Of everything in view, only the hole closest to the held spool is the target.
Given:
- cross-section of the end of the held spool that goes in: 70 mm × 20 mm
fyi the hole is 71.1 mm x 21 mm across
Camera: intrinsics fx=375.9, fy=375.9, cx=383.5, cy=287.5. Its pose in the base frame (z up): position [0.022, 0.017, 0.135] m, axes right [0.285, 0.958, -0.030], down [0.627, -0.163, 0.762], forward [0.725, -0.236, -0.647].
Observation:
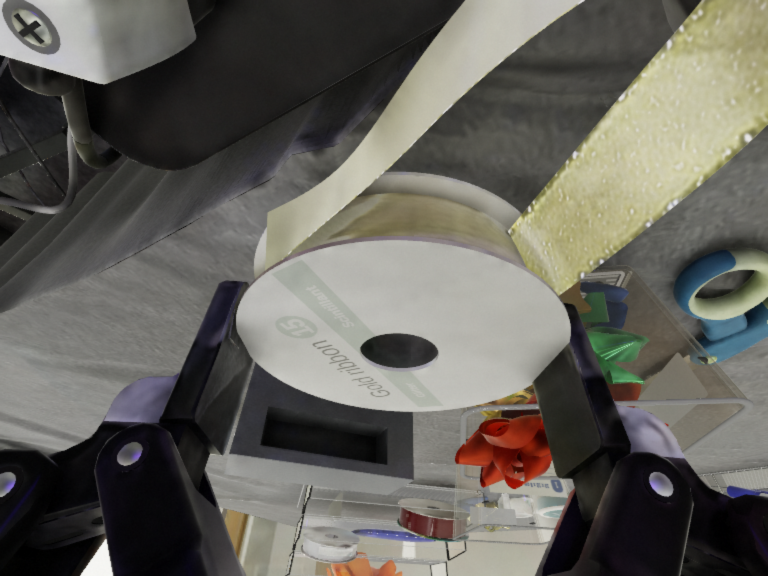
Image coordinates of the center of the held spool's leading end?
[351, 378]
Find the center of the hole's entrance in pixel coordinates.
[328, 435]
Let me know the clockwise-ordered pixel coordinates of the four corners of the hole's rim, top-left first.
[268, 406], [388, 427], [387, 464], [258, 445]
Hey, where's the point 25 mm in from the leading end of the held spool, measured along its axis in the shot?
[376, 347]
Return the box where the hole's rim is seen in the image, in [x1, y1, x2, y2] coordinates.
[258, 406, 388, 464]
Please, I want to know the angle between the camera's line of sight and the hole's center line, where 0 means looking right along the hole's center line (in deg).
22
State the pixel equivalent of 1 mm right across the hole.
1.8
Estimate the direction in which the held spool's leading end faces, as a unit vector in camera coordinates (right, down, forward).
[-0.38, 0.57, 0.73]
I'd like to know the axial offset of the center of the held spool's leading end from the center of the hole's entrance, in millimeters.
90
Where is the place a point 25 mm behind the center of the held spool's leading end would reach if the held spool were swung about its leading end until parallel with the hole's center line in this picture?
[375, 344]
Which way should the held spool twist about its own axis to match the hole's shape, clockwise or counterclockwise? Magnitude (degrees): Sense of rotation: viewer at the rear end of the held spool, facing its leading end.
0°
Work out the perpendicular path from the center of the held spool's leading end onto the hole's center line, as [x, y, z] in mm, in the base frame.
[8.7, 11.1, -9.9]
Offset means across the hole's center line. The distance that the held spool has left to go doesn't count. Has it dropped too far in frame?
Yes
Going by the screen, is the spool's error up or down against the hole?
The error is down on the screen.
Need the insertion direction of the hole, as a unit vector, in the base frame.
[0.79, -0.61, 0.00]
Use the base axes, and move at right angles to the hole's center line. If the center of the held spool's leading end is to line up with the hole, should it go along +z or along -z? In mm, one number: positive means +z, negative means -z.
-10
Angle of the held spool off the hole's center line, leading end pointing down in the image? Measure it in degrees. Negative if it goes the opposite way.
-2
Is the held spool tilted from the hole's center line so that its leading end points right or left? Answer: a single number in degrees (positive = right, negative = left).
-1
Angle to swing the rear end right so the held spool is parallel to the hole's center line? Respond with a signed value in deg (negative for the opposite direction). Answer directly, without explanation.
-1
